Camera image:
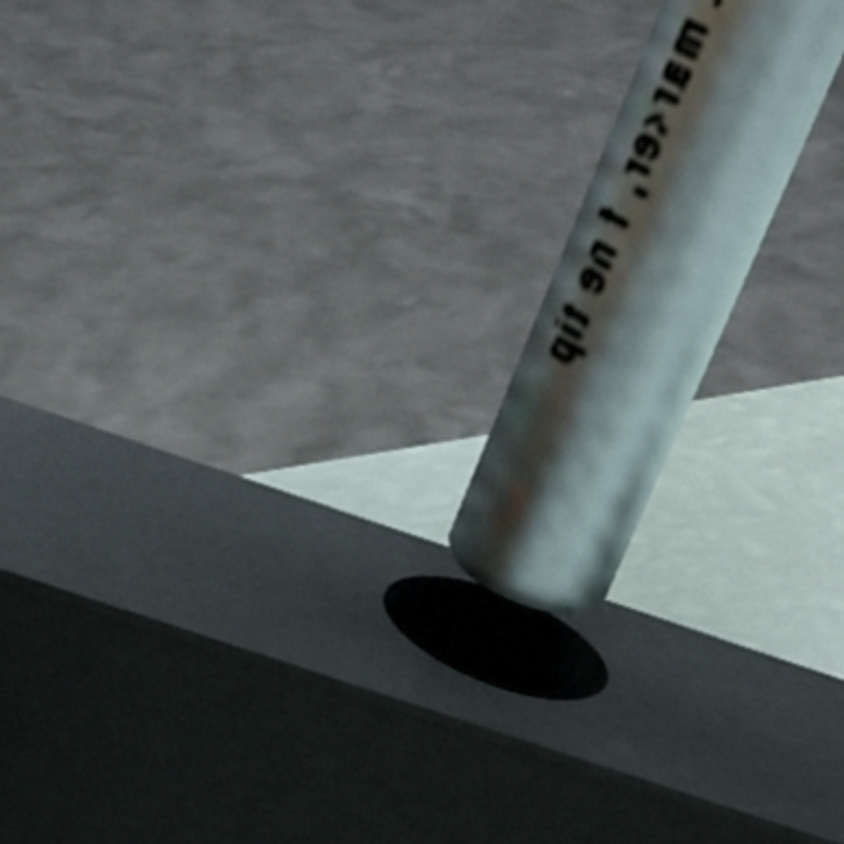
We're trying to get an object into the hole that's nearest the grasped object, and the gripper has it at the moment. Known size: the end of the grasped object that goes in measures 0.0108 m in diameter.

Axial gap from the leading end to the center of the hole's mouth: 4.5 mm
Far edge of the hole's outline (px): (513, 595)
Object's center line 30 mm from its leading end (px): (709, 128)

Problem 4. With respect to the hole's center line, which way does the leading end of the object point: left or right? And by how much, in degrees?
Left, 0.1°
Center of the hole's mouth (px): (496, 636)
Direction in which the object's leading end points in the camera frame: [-0.34, 0.84, 0.42]
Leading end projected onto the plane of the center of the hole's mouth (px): (496, 640)

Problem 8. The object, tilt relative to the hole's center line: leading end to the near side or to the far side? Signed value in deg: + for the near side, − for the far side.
2.8

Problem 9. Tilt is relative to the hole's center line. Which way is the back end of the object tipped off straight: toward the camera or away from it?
The back end is tipped away from the camera.
